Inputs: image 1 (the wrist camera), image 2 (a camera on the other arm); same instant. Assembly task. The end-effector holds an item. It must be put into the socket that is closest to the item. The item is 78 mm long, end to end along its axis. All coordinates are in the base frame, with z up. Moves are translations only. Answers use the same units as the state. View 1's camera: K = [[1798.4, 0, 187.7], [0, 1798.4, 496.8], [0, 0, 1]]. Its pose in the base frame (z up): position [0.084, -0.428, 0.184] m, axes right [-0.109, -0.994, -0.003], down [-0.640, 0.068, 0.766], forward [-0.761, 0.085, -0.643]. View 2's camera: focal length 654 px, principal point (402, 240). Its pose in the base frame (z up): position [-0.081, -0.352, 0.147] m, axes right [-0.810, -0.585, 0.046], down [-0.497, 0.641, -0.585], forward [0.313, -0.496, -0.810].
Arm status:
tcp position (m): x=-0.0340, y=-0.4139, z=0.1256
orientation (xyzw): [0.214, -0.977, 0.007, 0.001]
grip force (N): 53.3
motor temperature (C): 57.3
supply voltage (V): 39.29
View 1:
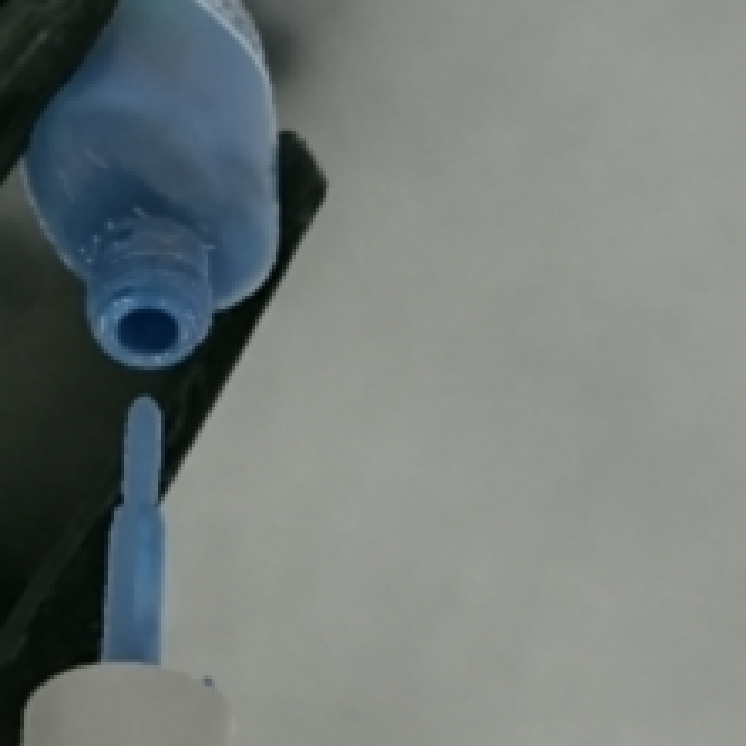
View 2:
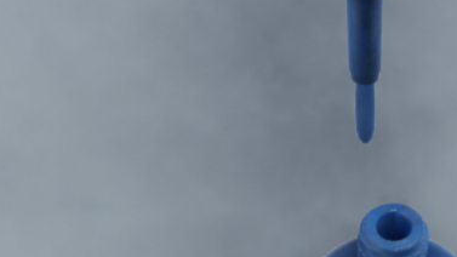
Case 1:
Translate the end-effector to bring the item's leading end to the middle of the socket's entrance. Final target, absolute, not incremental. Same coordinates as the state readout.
x=-0.0410, y=-0.4130, z=0.1095
